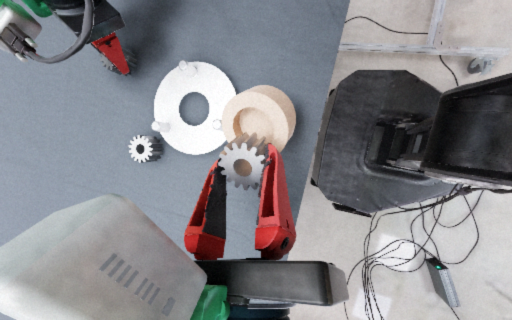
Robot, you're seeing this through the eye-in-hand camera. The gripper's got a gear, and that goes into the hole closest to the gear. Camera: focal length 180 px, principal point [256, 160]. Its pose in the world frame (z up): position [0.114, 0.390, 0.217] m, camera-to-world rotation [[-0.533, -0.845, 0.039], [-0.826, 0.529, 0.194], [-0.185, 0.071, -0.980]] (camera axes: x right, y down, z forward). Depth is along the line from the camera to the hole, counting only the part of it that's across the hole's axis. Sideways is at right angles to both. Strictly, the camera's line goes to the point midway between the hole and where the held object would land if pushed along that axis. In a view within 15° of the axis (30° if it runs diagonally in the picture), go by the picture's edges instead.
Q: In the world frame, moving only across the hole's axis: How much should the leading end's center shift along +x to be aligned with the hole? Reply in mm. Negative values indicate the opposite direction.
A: 16
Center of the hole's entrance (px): [252, 129]
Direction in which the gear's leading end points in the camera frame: [0.30, -0.42, 0.86]
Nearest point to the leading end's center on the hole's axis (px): [242, 139]
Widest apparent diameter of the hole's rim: 45 px
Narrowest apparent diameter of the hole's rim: 38 px
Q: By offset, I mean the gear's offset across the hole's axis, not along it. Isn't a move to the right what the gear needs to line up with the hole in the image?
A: No
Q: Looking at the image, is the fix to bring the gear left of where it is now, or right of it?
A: The fix is to bring it left.
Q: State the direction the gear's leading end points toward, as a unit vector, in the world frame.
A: [0.23, -0.31, -0.92]
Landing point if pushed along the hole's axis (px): [262, 143]
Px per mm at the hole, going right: 1.0
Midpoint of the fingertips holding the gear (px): [247, 157]
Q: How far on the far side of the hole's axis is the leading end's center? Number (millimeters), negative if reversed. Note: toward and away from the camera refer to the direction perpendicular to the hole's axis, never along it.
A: 4
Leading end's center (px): [252, 154]
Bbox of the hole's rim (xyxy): [232, 107, 274, 149]
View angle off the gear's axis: 30 degrees
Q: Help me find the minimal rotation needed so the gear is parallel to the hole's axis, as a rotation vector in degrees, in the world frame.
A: [-6, -2, -1]
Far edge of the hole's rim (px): [240, 143]
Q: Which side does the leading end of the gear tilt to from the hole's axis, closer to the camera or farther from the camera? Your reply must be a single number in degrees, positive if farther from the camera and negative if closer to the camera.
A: 7
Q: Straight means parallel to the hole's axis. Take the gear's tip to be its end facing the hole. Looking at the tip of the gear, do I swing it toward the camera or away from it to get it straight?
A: Toward
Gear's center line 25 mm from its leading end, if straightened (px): [240, 169]
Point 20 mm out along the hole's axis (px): [244, 137]
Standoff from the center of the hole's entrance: 25 mm
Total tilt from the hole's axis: 7 degrees
